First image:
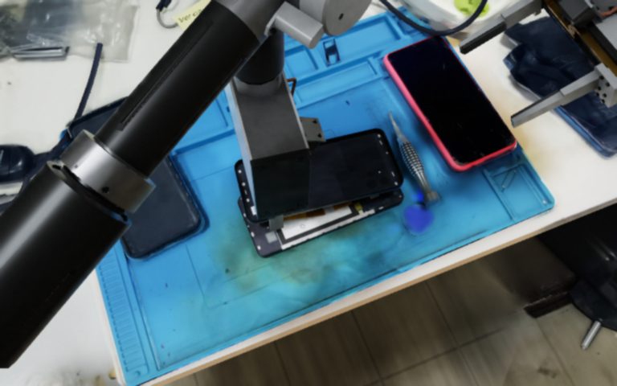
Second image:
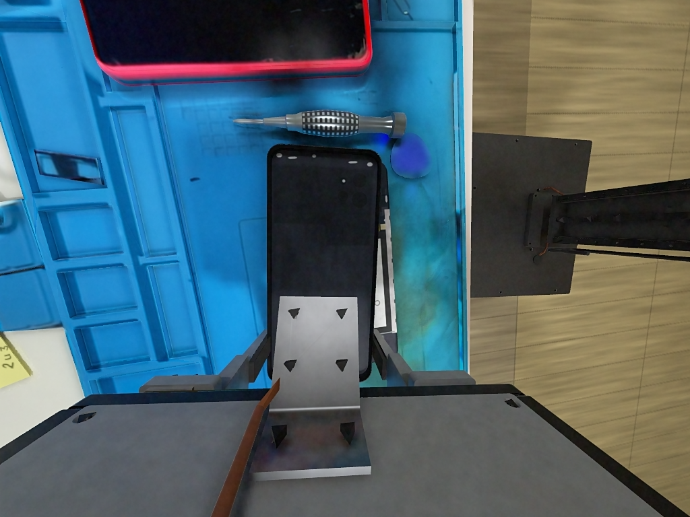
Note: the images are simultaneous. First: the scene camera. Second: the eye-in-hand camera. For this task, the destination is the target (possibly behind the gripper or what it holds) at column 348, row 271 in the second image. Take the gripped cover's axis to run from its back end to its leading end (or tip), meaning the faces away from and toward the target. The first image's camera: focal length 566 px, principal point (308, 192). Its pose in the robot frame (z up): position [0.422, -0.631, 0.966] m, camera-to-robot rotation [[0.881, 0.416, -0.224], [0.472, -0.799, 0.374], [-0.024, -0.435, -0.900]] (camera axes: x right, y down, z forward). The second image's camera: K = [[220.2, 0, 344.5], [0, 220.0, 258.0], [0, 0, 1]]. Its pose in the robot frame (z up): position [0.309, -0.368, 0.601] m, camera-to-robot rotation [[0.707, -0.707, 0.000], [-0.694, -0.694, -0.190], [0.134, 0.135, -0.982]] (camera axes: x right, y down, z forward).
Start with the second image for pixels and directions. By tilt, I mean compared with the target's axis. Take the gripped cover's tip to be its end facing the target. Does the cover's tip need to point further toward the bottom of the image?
No
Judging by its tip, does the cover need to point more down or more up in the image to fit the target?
up
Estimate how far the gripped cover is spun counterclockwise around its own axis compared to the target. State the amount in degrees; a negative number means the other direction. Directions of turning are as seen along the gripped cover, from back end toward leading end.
-7
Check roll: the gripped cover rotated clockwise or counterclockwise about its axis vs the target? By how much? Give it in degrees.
Clockwise, 7°
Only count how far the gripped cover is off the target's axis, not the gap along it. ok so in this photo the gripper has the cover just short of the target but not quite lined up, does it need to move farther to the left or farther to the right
farther to the right
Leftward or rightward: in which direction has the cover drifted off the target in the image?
Leftward
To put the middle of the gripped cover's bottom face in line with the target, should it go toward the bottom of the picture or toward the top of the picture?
Down
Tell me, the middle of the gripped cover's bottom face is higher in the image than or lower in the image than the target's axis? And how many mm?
Higher, 4 mm
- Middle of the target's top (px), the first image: (320, 198)
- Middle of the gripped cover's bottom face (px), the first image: (318, 177)
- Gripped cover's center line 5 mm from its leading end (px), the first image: (318, 174)
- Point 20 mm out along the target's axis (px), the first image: (320, 190)
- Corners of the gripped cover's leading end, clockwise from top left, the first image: (236, 167), (380, 133), (402, 187), (250, 224)
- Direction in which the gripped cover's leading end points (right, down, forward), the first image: [0.01, 0.50, 0.87]
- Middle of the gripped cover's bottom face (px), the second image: (323, 269)
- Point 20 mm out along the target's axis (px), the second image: (352, 276)
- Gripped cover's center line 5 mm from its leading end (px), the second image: (322, 270)
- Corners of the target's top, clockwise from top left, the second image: (286, 165), (387, 159), (399, 358), (312, 373)
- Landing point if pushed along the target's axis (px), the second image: (322, 267)
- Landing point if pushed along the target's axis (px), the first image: (318, 181)
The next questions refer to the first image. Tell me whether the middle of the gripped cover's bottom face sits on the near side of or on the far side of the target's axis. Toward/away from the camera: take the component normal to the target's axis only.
Far side
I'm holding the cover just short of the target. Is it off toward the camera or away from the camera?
It's off away from the camera.
